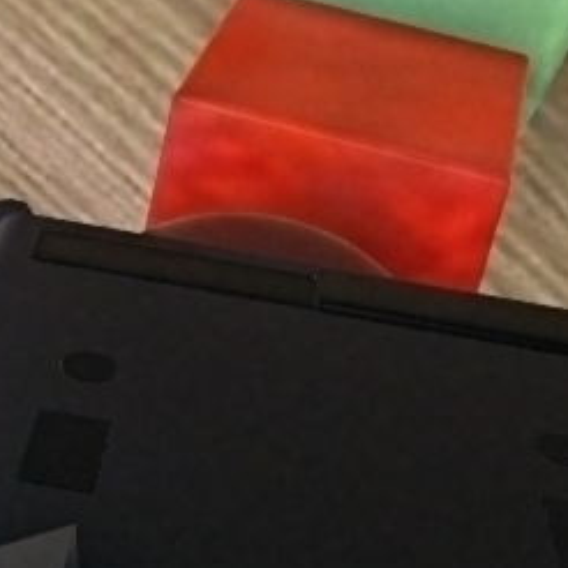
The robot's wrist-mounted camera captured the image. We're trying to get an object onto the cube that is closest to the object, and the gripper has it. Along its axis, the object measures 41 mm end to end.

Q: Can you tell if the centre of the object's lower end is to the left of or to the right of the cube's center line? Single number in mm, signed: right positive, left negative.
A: -2.7
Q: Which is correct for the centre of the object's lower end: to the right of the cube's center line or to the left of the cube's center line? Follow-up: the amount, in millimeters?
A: 2.7 mm left
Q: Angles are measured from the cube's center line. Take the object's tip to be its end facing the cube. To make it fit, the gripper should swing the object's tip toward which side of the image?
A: Right
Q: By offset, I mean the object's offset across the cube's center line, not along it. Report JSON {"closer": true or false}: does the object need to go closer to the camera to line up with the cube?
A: {"closer": true}
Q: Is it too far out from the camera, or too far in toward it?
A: Too far out from the camera, 0.9 mm.
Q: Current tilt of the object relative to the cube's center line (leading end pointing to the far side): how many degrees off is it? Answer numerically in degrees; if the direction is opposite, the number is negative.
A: -13.4
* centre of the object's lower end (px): [250, 338]
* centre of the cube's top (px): [304, 288]
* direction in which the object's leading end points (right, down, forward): [0.12, -0.70, 0.70]
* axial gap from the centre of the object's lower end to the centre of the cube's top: 9.3 mm
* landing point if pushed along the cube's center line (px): [271, 285]
